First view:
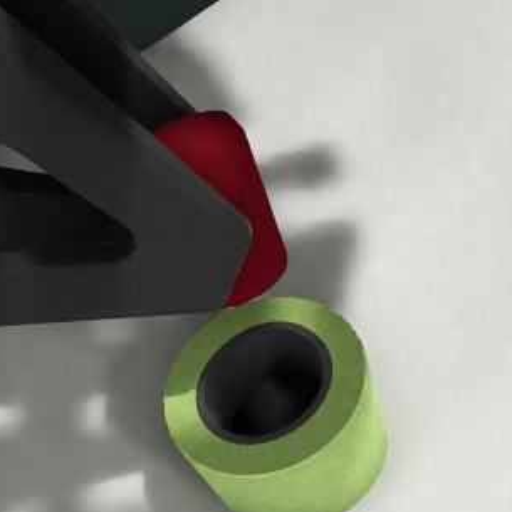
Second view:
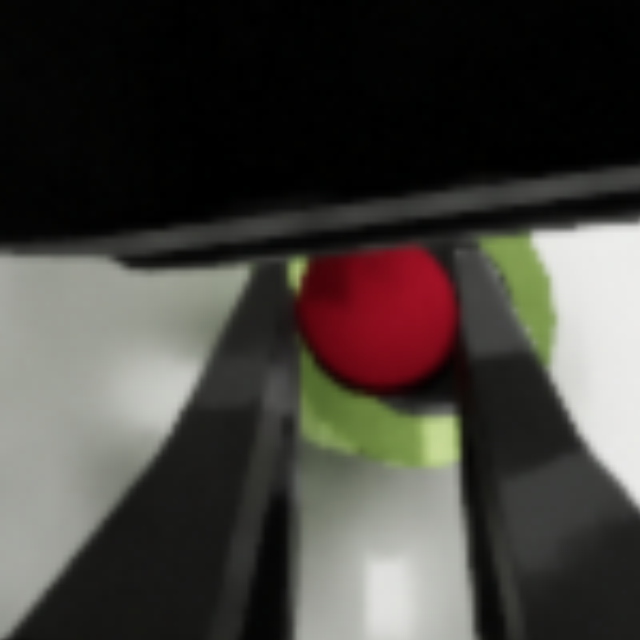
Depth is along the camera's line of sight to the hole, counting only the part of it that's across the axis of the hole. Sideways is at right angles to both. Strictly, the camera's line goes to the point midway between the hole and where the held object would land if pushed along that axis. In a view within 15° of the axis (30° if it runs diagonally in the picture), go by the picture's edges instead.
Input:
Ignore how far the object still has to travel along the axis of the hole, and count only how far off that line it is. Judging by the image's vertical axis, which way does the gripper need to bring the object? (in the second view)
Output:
Down
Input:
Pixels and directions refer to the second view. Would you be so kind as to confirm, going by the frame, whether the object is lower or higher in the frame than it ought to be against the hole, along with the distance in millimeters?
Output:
Higher, 0.8 mm
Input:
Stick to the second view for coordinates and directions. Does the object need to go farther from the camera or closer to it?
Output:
Farther from the camera, by 11.1 mm.
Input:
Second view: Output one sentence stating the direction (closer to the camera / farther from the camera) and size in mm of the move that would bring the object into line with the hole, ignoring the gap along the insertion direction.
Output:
Move it 11.1 mm farther from the camera.
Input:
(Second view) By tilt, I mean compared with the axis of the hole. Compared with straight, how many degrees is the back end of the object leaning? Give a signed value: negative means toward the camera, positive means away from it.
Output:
-14°
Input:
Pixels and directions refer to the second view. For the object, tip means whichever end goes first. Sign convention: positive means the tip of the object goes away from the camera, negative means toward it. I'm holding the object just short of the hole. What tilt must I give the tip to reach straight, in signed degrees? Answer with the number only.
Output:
-14
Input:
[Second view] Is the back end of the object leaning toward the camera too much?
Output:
Yes
